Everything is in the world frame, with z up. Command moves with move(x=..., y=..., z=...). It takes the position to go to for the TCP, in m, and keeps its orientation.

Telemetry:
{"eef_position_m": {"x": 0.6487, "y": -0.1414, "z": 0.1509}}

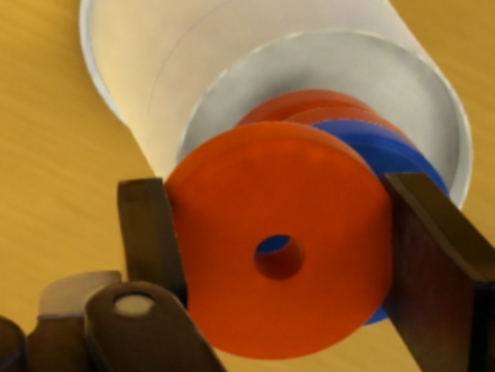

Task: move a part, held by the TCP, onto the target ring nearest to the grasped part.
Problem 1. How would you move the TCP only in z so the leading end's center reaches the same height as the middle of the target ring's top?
move(x=0.6487, y=-0.1414, z=0.1392)
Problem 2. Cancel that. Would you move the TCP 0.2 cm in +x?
move(x=0.6507, y=-0.1414, z=0.1509)
